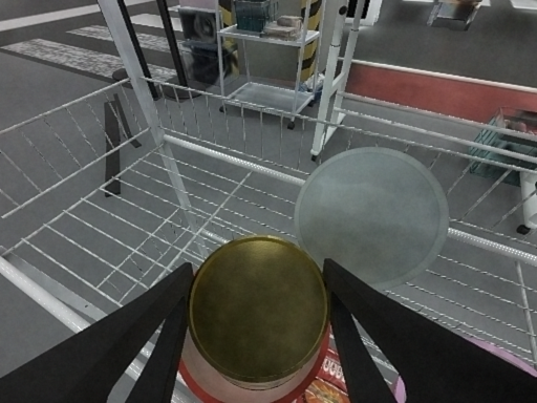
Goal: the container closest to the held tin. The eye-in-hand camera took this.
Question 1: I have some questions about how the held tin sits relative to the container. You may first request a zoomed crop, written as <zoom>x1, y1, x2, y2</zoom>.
<zoom>50, 83, 370, 403</zoom>
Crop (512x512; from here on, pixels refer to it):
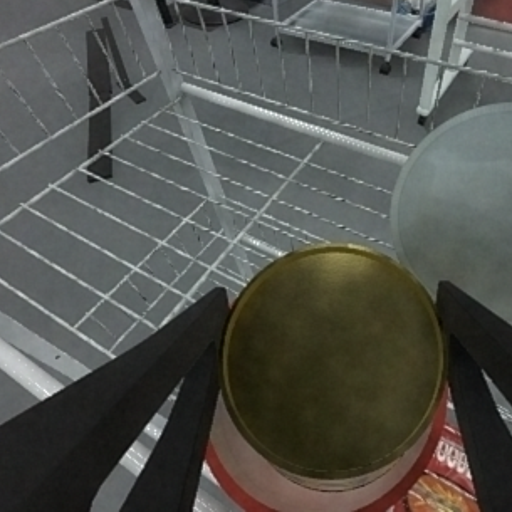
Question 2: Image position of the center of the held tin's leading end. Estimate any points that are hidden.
(334, 380)
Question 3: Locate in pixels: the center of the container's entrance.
(322, 366)
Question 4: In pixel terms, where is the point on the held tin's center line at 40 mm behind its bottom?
(334, 337)
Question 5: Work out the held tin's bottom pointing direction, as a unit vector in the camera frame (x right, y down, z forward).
[-0.02, 0.67, 0.75]
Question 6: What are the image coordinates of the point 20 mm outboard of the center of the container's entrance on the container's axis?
(319, 346)
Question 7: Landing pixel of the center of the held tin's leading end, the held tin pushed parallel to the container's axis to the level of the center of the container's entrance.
(335, 385)
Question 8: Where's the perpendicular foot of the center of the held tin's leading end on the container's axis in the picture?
(321, 360)
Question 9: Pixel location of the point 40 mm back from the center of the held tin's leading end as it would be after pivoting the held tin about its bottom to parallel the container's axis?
(331, 336)
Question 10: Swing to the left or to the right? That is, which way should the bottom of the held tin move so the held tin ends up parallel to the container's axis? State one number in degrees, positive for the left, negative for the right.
-1
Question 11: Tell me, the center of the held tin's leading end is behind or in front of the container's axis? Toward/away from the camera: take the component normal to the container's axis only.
In front
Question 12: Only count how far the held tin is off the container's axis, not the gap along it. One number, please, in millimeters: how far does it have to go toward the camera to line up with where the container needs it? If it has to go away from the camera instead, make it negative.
-7.5 mm
